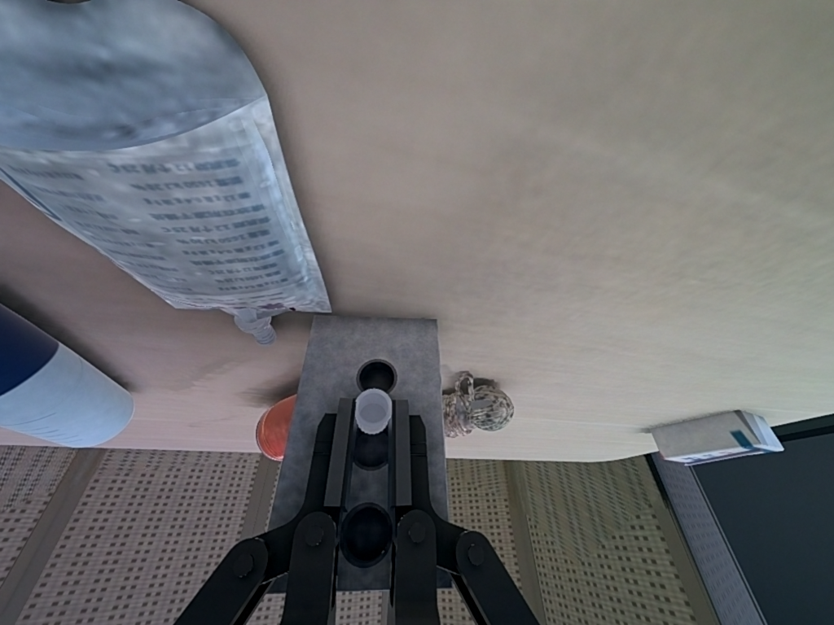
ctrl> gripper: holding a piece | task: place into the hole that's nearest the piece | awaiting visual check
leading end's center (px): (372, 417)
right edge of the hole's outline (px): (392, 445)
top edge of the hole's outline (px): (373, 424)
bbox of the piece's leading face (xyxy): [356, 401, 388, 434]
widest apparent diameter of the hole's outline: 44 px
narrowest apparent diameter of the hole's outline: 40 px
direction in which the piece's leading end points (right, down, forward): [-0.14, 0.53, 0.84]
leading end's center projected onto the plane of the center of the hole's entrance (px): (373, 423)
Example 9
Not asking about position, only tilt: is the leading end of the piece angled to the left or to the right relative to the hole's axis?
left
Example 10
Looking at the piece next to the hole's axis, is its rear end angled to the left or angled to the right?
right
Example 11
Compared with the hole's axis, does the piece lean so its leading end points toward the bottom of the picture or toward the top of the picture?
up
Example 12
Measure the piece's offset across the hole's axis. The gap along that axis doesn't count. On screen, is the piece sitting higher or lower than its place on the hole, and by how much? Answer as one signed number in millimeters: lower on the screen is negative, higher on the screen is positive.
+9.2 mm
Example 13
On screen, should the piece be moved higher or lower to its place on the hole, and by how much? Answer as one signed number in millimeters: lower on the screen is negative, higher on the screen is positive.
-9.2 mm
